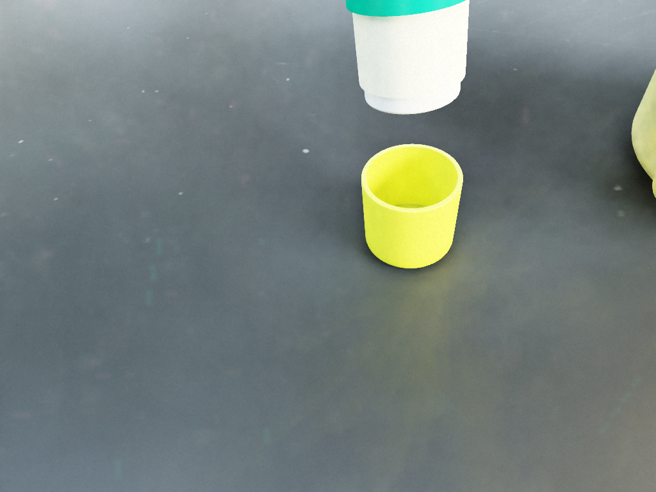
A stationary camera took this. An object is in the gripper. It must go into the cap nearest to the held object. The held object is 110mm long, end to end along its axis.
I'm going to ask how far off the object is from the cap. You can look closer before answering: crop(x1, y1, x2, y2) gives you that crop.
crop(210, 0, 540, 330)
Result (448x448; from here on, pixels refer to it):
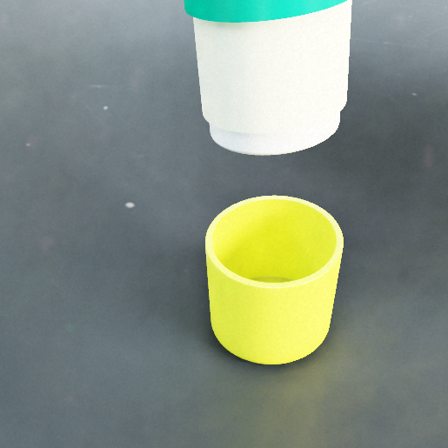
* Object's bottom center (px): (273,128)
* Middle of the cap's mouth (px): (273,238)
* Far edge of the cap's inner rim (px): (275,198)
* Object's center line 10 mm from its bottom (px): (272,76)
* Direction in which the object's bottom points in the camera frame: [0.14, 0.75, 0.64]
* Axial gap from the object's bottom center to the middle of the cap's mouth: 26.3 mm
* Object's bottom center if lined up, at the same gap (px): (278,136)
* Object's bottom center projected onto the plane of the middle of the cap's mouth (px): (269,230)
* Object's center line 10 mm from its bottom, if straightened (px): (275,80)
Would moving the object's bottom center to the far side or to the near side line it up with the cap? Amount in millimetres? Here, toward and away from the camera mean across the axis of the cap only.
2.7 mm to the near side
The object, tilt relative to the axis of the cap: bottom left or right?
Right
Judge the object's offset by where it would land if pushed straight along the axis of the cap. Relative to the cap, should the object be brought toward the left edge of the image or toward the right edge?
It should be brought toward the right edge.
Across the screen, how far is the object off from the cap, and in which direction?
1.0 mm to the left
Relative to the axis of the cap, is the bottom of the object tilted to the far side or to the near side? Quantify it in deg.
10 degrees to the near side
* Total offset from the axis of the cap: 2.9 mm
